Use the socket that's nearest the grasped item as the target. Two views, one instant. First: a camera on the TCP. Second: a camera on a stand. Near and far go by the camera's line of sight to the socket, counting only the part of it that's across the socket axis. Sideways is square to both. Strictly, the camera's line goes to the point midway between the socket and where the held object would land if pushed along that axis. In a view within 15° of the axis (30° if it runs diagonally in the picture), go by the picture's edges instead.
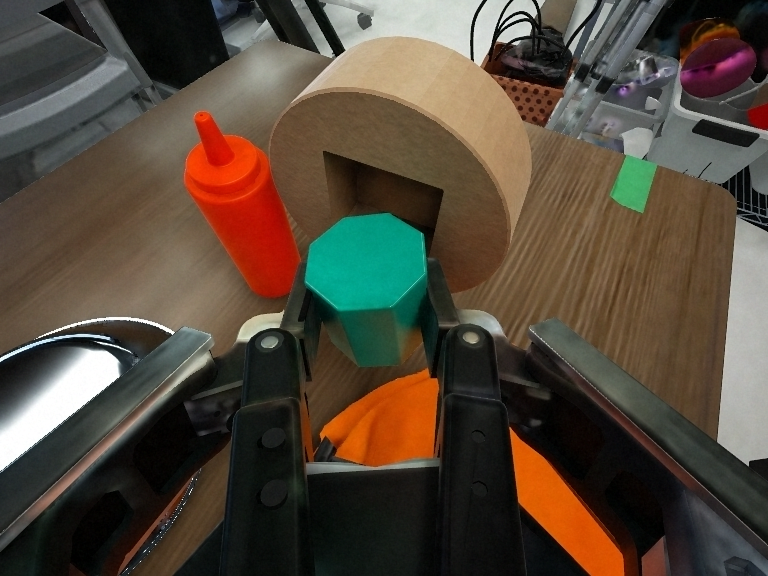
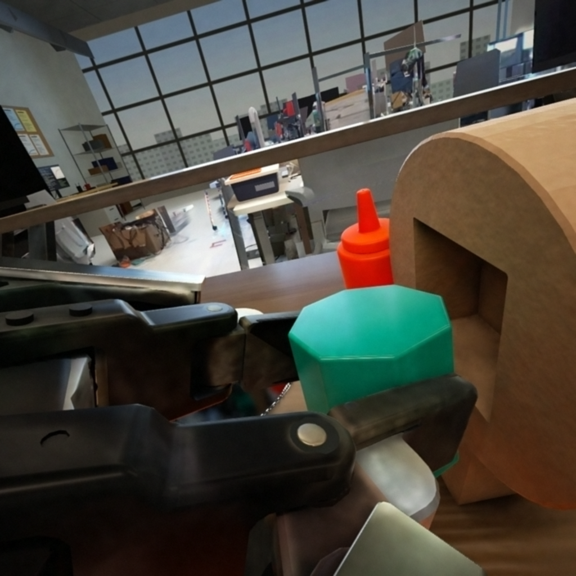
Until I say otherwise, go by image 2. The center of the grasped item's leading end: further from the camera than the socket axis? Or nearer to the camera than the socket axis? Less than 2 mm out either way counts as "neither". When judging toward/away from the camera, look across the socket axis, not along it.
further
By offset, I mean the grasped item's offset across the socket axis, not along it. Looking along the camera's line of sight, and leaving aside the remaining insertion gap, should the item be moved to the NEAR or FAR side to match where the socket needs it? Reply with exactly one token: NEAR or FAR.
NEAR
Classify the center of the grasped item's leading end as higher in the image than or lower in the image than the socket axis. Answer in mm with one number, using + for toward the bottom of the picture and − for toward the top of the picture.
9.1
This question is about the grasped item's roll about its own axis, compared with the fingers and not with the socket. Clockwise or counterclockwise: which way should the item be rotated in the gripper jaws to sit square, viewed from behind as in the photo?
Clockwise
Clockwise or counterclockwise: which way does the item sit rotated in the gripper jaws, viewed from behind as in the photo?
Counterclockwise
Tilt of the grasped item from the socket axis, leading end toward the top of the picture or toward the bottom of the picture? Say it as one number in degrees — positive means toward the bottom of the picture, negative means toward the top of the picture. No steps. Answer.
-14
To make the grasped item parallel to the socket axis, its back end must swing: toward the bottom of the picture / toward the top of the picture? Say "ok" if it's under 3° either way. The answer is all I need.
up
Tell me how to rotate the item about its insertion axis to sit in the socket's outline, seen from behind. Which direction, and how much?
Clockwise, 8 degrees
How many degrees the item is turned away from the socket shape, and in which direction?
8° counterclockwise
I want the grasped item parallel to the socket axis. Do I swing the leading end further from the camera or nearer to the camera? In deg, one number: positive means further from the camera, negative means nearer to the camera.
-23
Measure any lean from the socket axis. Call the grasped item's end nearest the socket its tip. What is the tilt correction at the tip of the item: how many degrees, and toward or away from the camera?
23° toward the camera
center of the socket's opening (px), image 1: (379, 217)
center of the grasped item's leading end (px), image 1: (373, 253)
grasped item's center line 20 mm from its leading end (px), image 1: (374, 296)
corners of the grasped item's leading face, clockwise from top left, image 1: (339, 217), (393, 211), (400, 281), (357, 285)
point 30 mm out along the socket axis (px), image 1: (342, 280)
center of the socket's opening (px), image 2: (447, 310)
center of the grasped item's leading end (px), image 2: (422, 349)
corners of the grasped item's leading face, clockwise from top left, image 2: (391, 282), (447, 296), (453, 418), (404, 388)
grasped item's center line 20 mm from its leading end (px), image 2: (372, 381)
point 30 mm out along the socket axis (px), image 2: (344, 335)
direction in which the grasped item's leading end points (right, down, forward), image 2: [0.86, -0.35, 0.38]
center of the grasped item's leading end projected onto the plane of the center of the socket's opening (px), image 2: (449, 343)
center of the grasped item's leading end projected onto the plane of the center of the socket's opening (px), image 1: (381, 238)
